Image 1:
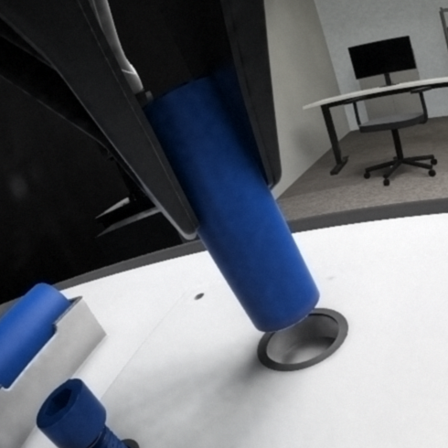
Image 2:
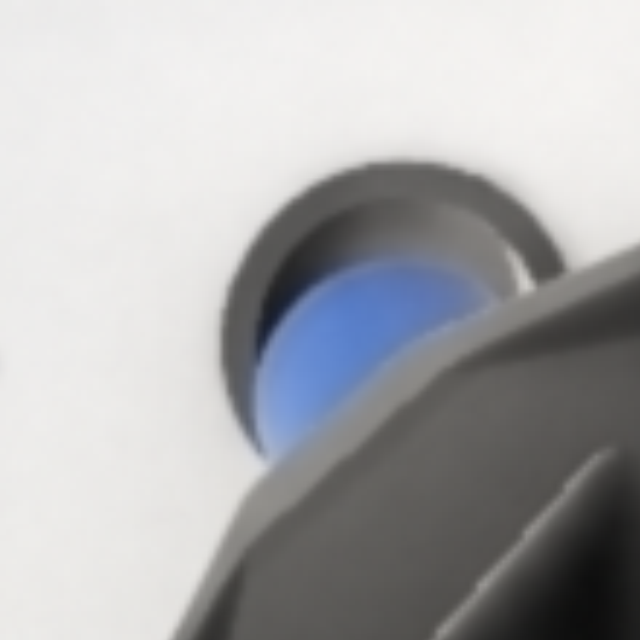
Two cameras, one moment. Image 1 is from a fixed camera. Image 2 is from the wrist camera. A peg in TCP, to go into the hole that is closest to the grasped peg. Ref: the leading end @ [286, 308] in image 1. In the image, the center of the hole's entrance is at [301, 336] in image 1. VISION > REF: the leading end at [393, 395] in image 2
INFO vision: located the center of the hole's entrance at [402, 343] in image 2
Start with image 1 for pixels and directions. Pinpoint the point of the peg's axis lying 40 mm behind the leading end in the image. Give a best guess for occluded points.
[195, 138]

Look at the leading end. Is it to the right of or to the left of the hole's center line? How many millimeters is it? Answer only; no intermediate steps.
left, 1 mm

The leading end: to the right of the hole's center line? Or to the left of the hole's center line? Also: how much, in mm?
left, 1 mm

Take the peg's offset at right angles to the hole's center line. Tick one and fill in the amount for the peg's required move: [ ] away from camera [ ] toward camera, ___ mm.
Toward camera, 2 mm

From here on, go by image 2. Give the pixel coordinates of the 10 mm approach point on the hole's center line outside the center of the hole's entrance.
[427, 374]

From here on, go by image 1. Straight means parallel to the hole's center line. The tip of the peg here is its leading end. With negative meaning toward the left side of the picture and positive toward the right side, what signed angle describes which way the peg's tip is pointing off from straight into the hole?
+6°

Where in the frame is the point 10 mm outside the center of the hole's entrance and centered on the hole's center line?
[286, 300]

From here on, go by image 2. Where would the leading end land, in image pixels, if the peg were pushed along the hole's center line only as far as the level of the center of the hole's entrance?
[378, 373]

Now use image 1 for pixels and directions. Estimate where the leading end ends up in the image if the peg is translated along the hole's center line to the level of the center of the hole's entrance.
[296, 332]

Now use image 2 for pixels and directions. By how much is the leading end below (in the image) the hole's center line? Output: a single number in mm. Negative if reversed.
+2

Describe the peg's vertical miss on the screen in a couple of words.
Too far down
